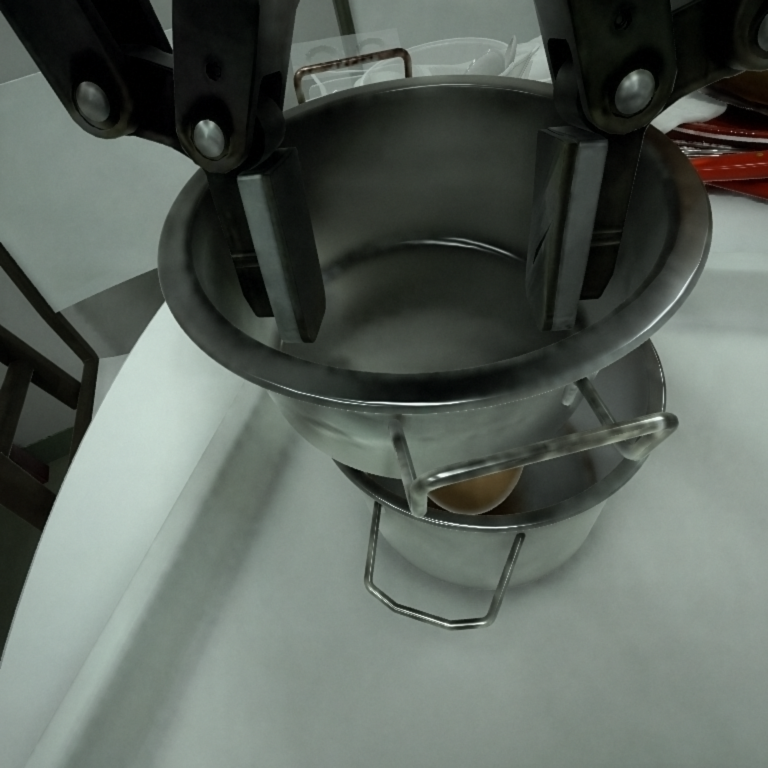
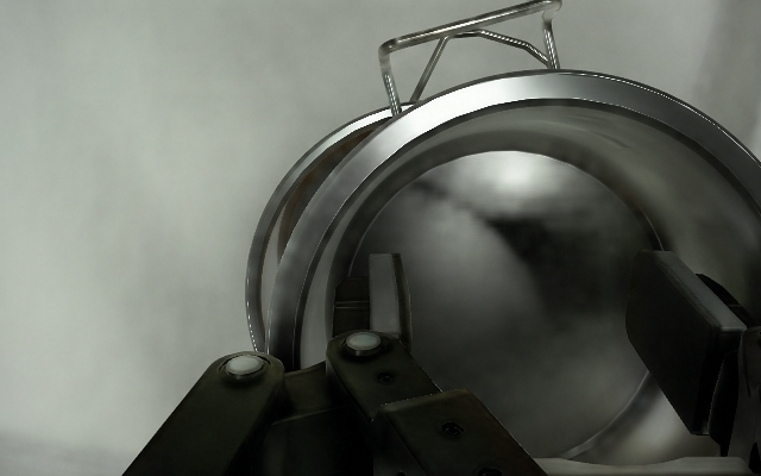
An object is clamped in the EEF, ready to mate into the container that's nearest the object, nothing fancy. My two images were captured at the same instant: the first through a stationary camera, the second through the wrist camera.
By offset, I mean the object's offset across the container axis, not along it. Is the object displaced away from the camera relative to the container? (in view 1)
Yes
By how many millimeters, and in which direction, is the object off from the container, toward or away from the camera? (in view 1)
2 mm away from the camera
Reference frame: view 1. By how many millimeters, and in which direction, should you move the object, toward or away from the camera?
2 mm toward the camera
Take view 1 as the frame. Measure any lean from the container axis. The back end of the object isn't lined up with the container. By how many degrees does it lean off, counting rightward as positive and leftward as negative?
+3°
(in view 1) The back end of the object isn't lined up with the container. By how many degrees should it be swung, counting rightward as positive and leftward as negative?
-3°
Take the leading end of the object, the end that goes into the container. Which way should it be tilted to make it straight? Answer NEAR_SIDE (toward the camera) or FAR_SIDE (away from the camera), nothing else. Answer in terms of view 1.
NEAR_SIDE
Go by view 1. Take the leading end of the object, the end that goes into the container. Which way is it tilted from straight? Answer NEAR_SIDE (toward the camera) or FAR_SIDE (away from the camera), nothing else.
FAR_SIDE
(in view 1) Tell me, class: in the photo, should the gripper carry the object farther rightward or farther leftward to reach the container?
It should carry it farther rightward.
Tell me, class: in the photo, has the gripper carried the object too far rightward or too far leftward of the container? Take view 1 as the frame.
It has carried it too far leftward.
